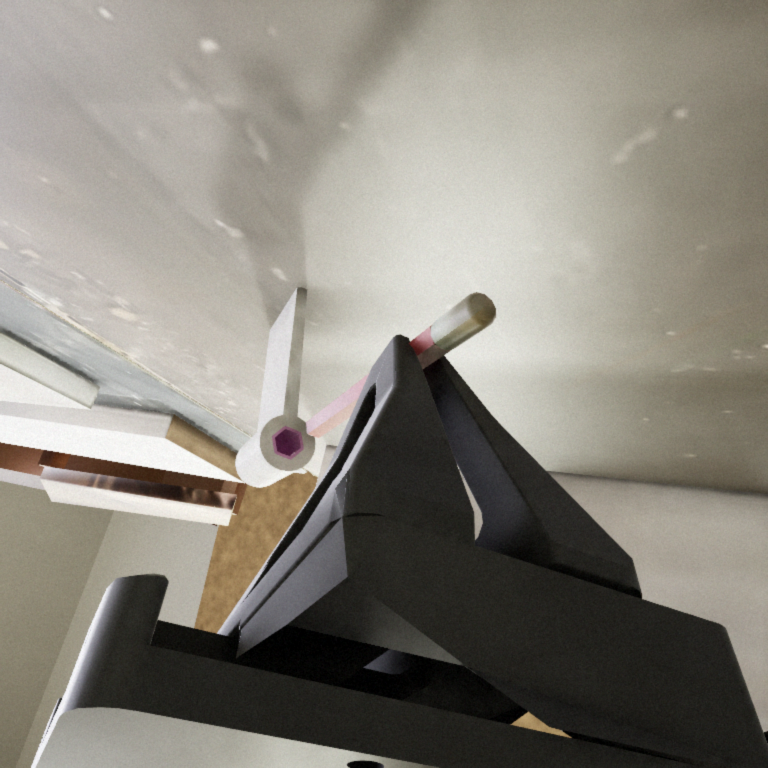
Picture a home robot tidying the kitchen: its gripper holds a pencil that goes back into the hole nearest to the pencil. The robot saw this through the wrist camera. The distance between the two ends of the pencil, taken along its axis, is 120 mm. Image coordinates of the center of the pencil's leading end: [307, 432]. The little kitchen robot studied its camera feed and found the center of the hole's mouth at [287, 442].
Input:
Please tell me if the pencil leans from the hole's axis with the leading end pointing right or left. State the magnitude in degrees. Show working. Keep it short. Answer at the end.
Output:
Leading end at [307, 432]
50 mm back along its center line: [357, 397]
If it were straight, that would be at [352, 401]
The difference has a component of 5.8 px right
At about 3.12 px/mm, that's 5.8 / 3.12 = 1.9 mm
Its tail end leans asin(1.9 / 50) = 2° that way, so its leading end points left
Answer: 2° left
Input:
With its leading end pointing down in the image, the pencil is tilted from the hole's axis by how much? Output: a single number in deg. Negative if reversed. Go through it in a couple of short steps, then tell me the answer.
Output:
Leading end at [307, 432]
50 mm back along its center line: [357, 397]
If it were straight, that would be at [352, 401]
The difference has a component of 5.3 px up in the image
At about 3.19 px/mm, that's 5.3 / 3.19 = 1.7 mm
Its tail end leans asin(1.7 / 50) = 2° that way, so its leading end points down in the image
Answer: +2
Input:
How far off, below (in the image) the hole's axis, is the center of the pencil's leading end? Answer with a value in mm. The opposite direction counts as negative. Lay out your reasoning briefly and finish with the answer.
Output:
Leading end at [307, 432], hole at [287, 442]
Gap along the axis ≈ 0.9 mm
Pushed straight in, it lands at [307, 433]
Its miss has a component of 10.7 px up in the image
Scale that way ≈ 2.65 px/mm
Offset = 10.7 / 2.65 = 4.0 mm
Answer: -4.0
